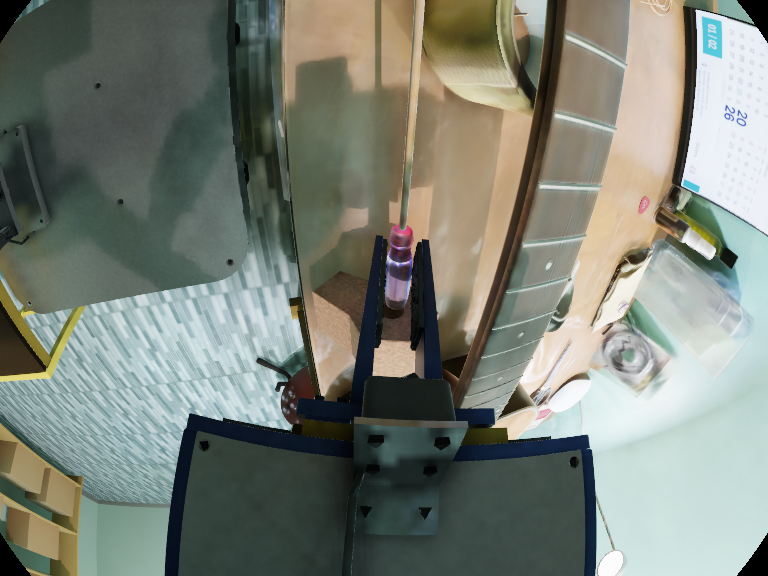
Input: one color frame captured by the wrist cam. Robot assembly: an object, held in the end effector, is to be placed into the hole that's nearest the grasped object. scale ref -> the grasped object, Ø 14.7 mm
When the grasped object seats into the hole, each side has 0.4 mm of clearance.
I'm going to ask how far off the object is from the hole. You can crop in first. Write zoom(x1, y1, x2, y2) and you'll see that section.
zoom(330, 210, 450, 330)
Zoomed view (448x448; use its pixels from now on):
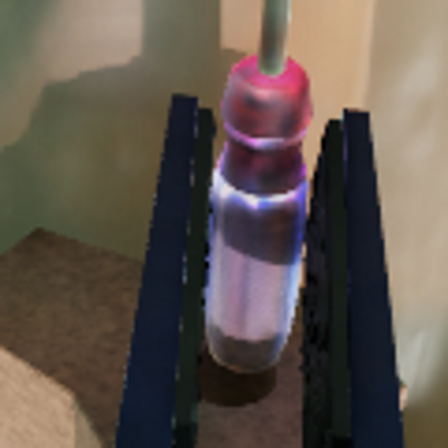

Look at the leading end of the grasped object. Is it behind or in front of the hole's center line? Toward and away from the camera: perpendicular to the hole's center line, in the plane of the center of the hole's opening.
behind

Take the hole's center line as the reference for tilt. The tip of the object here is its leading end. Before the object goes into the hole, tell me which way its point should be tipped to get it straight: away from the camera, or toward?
Toward

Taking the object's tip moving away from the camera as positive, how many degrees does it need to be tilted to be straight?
-7°

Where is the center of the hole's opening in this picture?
[230, 374]

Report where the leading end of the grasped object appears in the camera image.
[245, 349]

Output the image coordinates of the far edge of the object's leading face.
[246, 322]

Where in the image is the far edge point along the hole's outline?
[232, 343]

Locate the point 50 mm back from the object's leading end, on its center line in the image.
[267, 110]

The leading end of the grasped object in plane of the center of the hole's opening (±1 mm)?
yes

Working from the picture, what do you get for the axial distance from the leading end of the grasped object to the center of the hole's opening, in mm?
0.7 mm

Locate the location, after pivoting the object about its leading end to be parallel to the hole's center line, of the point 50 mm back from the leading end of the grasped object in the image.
[259, 86]

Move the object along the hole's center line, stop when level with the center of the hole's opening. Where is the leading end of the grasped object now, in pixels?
[245, 353]
